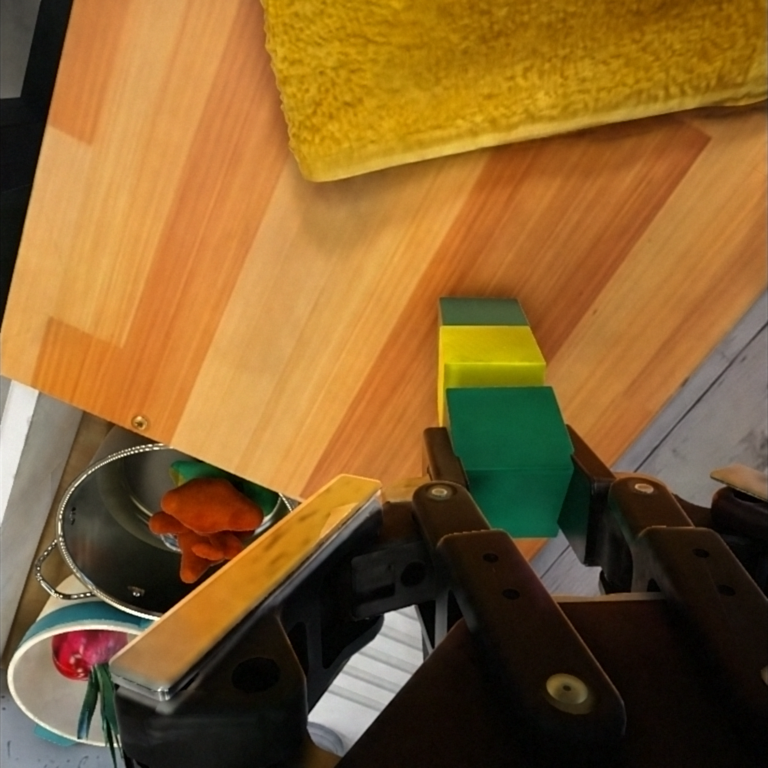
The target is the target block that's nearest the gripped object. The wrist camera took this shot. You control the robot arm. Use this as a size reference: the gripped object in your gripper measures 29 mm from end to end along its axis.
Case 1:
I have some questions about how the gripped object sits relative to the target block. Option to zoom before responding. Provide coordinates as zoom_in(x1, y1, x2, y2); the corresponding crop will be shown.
zoom_in(340, 290, 590, 540)
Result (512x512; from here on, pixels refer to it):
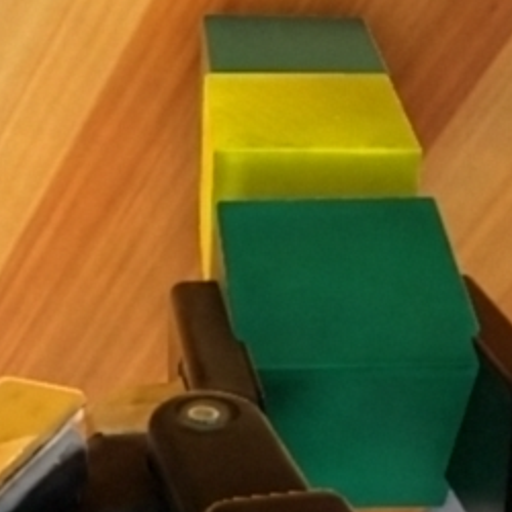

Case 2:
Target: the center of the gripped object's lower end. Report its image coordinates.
(313, 272)

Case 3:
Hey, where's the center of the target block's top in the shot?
(311, 242)

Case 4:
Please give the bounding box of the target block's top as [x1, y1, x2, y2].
[206, 150, 424, 328]

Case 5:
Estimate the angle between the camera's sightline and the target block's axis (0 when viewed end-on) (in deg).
31

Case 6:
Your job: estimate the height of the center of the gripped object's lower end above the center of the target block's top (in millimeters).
7.5

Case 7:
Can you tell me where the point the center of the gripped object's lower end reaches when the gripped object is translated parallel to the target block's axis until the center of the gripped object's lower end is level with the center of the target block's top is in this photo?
(307, 246)

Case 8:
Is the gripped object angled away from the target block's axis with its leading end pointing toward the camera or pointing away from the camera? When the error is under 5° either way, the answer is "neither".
toward

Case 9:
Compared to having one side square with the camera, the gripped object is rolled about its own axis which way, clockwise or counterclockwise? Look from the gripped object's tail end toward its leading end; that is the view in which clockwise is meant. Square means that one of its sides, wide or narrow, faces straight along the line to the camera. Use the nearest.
clockwise
